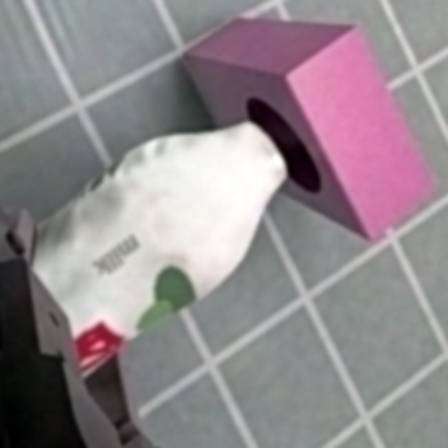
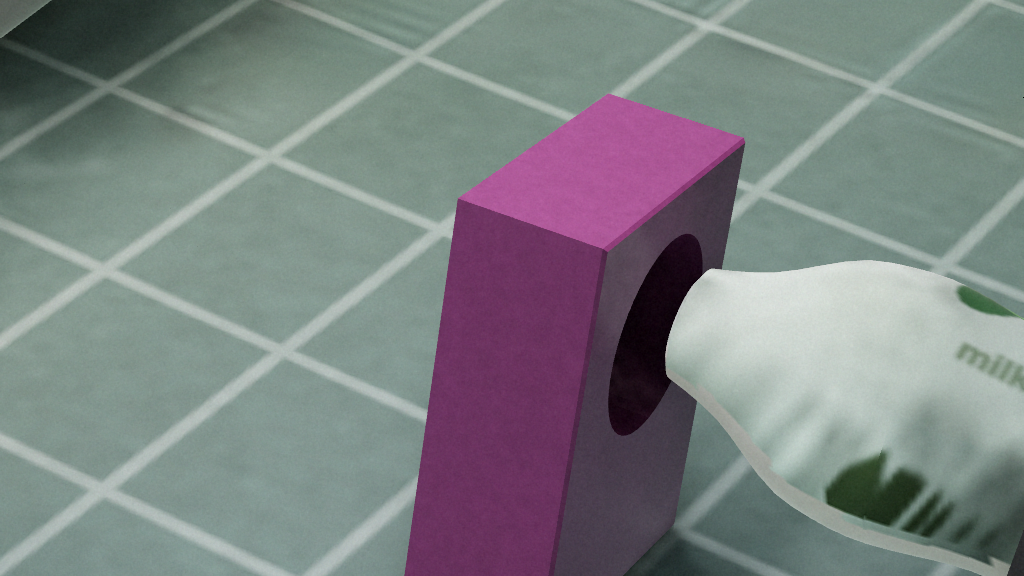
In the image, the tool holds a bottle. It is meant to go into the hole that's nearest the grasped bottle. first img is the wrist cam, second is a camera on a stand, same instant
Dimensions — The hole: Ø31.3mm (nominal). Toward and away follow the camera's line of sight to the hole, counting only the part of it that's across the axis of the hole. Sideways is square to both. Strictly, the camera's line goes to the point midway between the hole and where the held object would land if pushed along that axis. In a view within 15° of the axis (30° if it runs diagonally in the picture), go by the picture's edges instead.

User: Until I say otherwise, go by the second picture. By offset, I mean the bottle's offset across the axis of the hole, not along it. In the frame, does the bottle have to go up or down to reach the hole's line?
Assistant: It has to go down in the frame.

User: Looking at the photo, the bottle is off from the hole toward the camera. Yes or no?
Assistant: Yes

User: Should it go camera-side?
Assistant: No.

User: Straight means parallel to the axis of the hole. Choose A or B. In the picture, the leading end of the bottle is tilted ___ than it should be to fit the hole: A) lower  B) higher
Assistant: B

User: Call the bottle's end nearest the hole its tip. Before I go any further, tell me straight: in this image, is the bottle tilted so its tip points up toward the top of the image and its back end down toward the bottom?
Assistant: Yes

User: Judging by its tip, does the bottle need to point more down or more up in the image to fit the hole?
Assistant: down

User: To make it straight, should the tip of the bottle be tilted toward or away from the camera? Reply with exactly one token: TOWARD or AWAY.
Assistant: AWAY

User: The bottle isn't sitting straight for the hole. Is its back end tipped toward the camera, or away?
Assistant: Away

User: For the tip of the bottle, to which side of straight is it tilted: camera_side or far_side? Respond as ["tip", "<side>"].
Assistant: ["tip", "camera_side"]
